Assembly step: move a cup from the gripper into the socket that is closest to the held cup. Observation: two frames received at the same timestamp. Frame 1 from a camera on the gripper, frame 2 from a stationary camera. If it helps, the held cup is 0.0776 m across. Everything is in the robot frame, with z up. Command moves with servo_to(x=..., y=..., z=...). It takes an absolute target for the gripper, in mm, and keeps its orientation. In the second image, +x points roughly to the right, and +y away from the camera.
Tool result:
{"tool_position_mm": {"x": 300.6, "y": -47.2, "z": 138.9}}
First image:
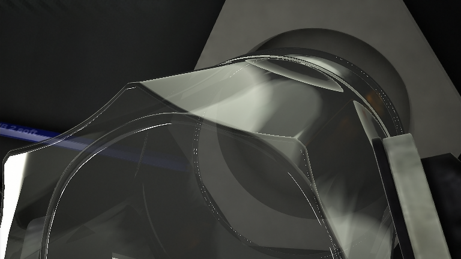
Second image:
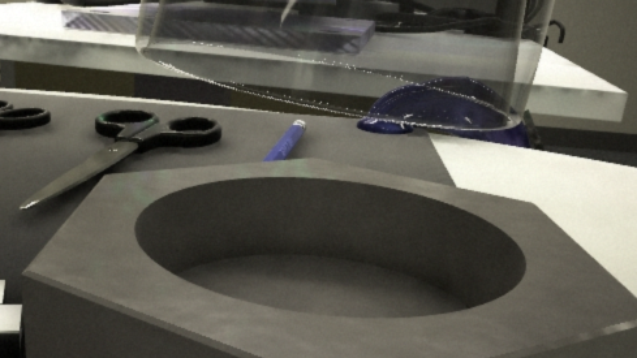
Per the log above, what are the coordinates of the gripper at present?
{"x": 300.6, "y": -47.2, "z": 138.9}

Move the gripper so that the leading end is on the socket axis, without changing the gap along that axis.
servo_to(x=304.0, y=-49.4, z=138.9)
